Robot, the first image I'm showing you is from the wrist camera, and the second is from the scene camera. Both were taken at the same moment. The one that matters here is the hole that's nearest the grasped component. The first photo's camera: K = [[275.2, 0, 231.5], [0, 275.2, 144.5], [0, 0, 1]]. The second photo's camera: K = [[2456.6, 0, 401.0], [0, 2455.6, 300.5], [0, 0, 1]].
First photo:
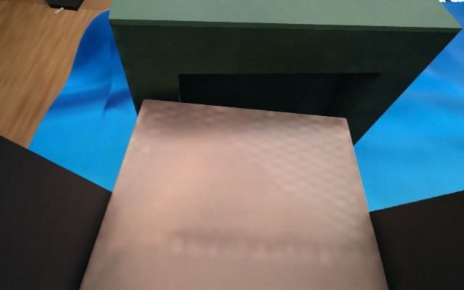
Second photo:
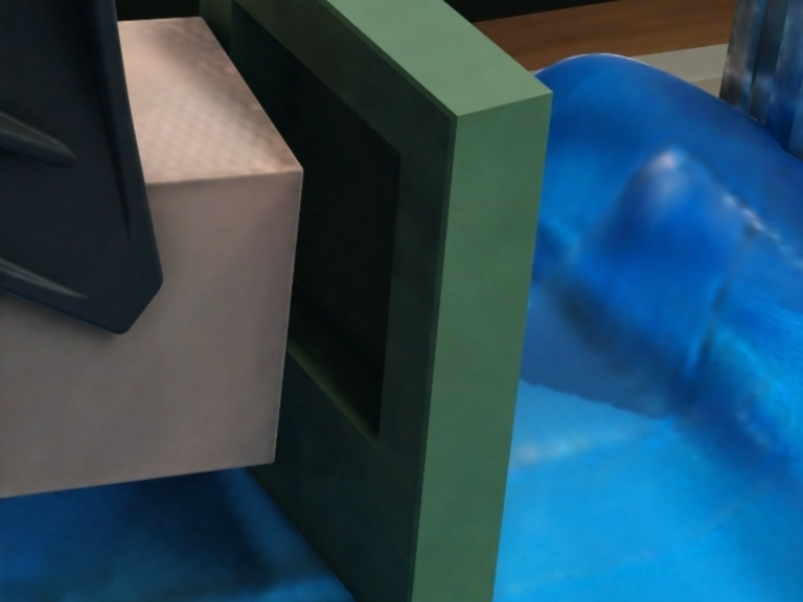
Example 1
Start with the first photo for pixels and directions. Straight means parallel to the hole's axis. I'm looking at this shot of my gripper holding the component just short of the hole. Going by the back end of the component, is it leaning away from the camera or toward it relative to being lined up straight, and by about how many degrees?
Toward the camera, 5.7°
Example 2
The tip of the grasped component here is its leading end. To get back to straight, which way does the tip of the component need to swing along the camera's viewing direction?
Toward the camera
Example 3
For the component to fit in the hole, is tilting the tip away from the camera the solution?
No
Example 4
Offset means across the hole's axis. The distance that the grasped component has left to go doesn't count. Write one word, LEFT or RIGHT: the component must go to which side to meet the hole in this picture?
RIGHT
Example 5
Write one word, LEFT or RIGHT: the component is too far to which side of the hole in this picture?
LEFT
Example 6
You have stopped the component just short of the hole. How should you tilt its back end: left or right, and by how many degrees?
Right, 9.2°
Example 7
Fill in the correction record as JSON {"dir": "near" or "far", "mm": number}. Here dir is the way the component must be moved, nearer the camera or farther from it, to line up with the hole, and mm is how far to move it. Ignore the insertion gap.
{"dir": "near", "mm": 4.1}
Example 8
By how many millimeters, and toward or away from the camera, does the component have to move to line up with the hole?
4.1 mm toward the camera.
